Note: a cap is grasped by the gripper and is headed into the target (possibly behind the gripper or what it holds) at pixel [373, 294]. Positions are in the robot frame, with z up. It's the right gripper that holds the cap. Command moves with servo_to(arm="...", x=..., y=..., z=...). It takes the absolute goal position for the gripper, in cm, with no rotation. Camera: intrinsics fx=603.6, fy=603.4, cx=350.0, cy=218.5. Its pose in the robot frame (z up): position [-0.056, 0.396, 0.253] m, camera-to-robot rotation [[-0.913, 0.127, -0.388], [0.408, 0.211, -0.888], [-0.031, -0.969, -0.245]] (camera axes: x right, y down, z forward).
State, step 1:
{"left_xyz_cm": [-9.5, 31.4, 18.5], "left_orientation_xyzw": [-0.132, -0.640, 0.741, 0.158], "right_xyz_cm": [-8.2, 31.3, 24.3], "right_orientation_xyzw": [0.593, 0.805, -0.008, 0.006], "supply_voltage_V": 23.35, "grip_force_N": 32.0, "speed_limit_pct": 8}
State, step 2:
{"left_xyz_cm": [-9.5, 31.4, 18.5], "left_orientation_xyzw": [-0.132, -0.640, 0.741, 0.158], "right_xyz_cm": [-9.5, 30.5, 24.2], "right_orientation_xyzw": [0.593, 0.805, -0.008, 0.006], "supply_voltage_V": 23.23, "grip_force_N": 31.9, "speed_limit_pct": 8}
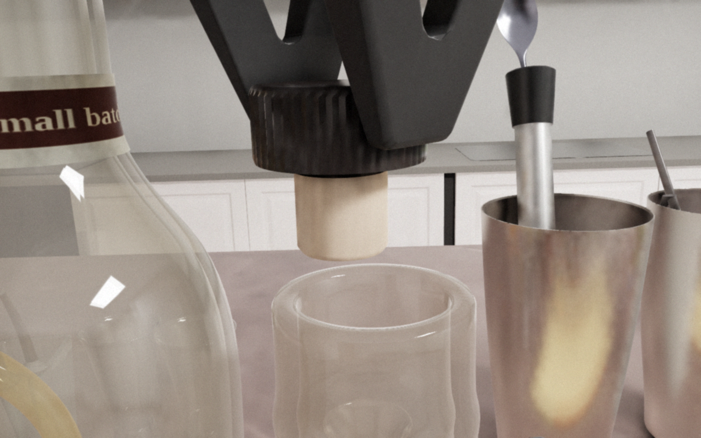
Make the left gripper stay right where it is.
servo_to(arm="left", x=-9.5, y=31.4, z=18.5)
